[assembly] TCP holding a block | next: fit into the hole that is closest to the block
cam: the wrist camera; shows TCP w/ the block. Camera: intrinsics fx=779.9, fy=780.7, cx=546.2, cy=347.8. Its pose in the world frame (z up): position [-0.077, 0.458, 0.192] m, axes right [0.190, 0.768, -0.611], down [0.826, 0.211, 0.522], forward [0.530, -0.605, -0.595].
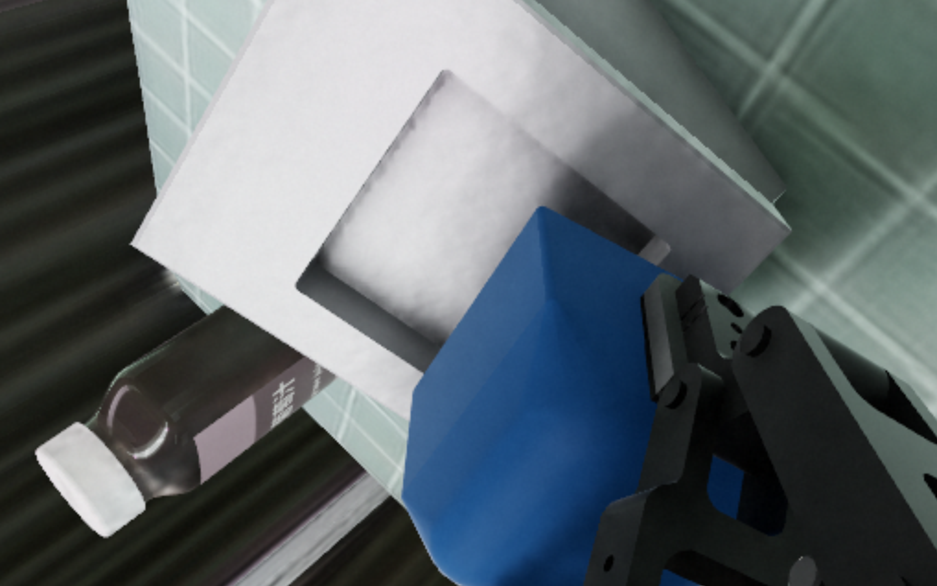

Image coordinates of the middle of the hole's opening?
[479, 268]
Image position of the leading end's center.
[580, 357]
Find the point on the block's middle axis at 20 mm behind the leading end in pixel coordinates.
[588, 412]
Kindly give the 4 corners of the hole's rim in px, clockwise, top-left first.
[444, 65], [673, 248], [506, 428], [292, 287]
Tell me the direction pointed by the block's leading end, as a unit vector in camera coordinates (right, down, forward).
[-0.06, -0.63, 0.78]
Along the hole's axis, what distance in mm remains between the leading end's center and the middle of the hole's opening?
9.1 mm
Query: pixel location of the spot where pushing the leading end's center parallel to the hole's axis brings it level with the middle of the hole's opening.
[579, 340]
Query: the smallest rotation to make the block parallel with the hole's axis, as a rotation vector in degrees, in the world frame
[3, -9, 7]
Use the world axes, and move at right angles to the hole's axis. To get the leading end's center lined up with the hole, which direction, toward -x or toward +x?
-x
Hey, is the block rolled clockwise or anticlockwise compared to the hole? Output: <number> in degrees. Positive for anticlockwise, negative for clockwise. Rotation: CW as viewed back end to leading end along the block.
6.2
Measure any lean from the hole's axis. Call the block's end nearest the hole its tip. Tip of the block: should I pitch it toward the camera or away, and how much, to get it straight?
Away, 10.2°
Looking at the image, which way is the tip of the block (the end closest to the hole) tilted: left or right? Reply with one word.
left
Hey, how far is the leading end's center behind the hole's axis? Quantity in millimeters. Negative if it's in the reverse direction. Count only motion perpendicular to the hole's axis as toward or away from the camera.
17.5
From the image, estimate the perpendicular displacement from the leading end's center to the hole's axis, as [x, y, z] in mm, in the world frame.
[-24.7, -18.2, 11.5]
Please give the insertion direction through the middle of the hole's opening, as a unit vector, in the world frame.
[0.08, -0.61, -0.79]
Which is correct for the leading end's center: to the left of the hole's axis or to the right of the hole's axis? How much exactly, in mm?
27.7 mm right
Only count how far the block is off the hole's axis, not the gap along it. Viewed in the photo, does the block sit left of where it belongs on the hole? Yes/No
No
